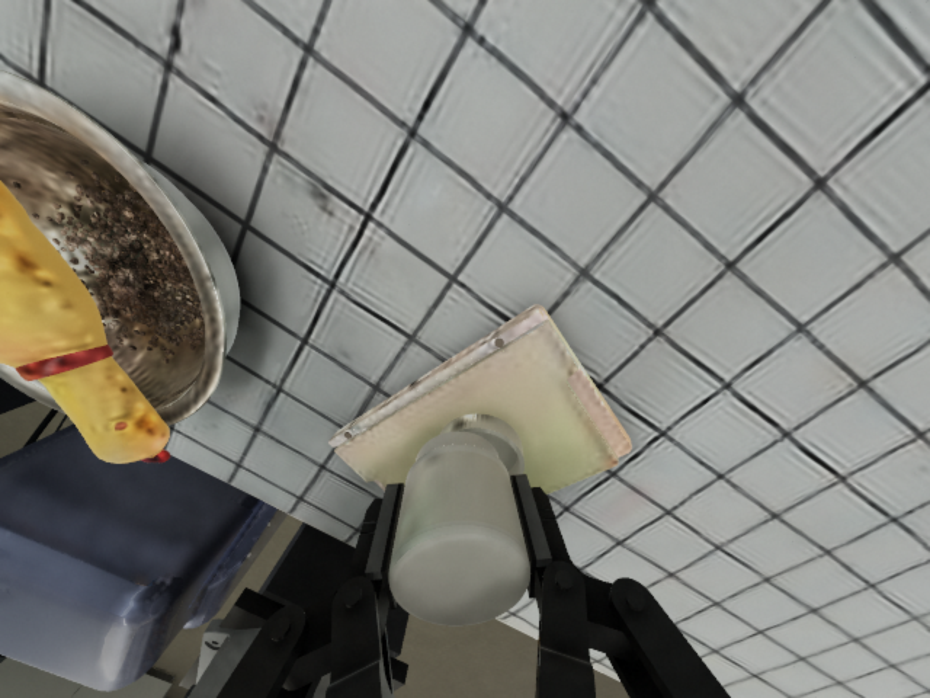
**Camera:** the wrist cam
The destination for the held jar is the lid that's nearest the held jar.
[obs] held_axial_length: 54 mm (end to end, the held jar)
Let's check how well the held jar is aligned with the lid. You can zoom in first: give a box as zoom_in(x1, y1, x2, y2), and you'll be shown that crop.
zoom_in(300, 370, 550, 620)
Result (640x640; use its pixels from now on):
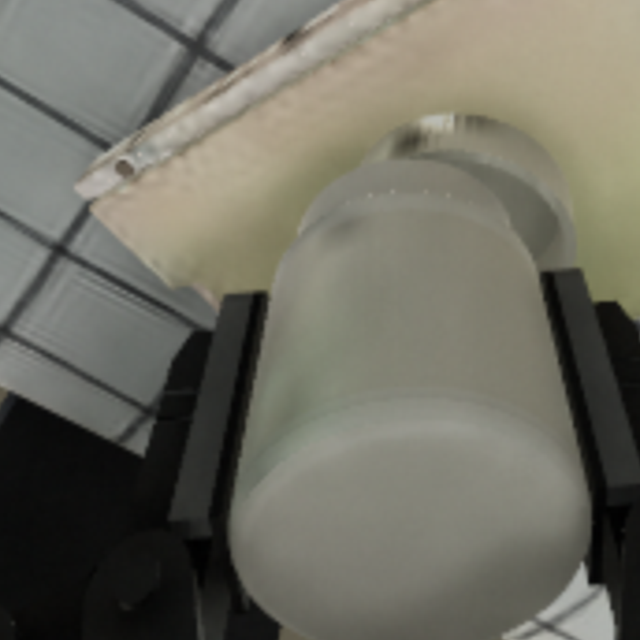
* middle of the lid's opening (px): (457, 247)
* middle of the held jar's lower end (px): (405, 248)
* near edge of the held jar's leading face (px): (413, 158)
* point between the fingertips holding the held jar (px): (407, 338)
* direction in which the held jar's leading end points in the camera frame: [-0.04, -0.35, 0.93]
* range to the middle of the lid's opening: 16.4 cm
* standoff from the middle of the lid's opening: 5 mm
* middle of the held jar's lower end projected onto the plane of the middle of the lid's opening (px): (408, 230)
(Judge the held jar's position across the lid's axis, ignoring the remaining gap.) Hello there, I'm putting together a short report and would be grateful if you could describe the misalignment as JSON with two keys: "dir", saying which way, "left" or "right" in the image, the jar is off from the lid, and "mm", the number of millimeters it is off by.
{"dir": "left", "mm": 10}
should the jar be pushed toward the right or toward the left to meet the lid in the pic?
toward the right
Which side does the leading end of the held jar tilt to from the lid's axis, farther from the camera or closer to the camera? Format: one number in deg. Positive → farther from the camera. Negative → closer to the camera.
2
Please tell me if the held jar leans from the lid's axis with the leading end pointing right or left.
left
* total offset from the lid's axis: 10 mm
